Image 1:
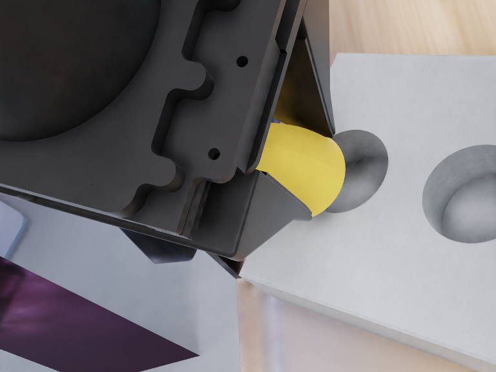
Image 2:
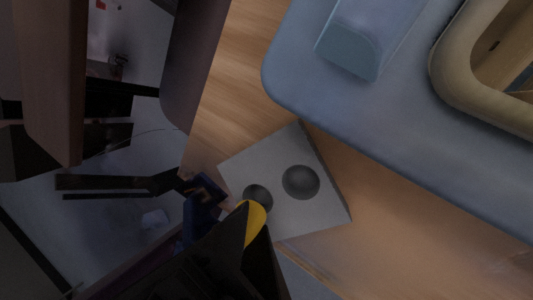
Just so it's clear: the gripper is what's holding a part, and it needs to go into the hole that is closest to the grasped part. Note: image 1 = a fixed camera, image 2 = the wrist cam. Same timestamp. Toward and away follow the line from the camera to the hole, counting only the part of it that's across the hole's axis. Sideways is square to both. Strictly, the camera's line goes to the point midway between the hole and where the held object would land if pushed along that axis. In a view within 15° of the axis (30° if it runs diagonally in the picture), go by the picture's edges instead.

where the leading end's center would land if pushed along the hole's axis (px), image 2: (253, 209)
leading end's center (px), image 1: (305, 176)

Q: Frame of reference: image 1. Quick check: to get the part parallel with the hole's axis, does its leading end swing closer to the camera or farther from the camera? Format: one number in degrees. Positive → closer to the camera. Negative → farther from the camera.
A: +7

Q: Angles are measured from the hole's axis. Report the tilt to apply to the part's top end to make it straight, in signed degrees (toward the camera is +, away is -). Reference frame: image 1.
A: -7°
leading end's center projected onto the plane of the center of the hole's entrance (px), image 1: (314, 185)

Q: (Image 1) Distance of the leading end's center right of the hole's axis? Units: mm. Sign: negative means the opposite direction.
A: -11

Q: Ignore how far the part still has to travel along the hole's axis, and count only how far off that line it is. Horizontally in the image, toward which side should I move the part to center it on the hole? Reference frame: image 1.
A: The right.
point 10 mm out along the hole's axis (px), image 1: (331, 157)
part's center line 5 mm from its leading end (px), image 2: (249, 216)
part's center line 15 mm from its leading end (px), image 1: (283, 163)
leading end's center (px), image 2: (250, 213)
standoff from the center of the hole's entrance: 7 mm
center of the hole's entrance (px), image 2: (257, 199)
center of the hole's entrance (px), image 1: (343, 170)
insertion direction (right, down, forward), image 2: [0.33, -0.20, 0.92]

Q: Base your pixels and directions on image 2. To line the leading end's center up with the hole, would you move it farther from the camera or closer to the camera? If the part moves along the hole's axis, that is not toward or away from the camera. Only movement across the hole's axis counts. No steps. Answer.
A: closer
